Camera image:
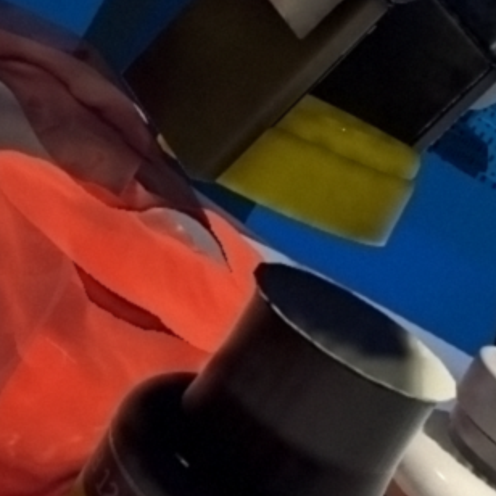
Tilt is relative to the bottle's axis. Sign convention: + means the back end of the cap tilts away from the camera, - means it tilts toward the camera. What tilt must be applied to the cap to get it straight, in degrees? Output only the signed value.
-4
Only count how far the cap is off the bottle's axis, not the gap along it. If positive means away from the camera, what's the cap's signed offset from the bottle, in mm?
+9.0 mm
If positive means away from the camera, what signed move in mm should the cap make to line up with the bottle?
-9.0 mm
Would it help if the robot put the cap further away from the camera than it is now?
No
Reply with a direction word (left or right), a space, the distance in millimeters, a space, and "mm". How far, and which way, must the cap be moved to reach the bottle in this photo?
right 22.2 mm
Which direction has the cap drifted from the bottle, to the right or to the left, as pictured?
It has drifted to the left.
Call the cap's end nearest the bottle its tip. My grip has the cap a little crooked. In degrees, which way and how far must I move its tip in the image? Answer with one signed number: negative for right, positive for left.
7°
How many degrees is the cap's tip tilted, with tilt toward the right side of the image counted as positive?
7°
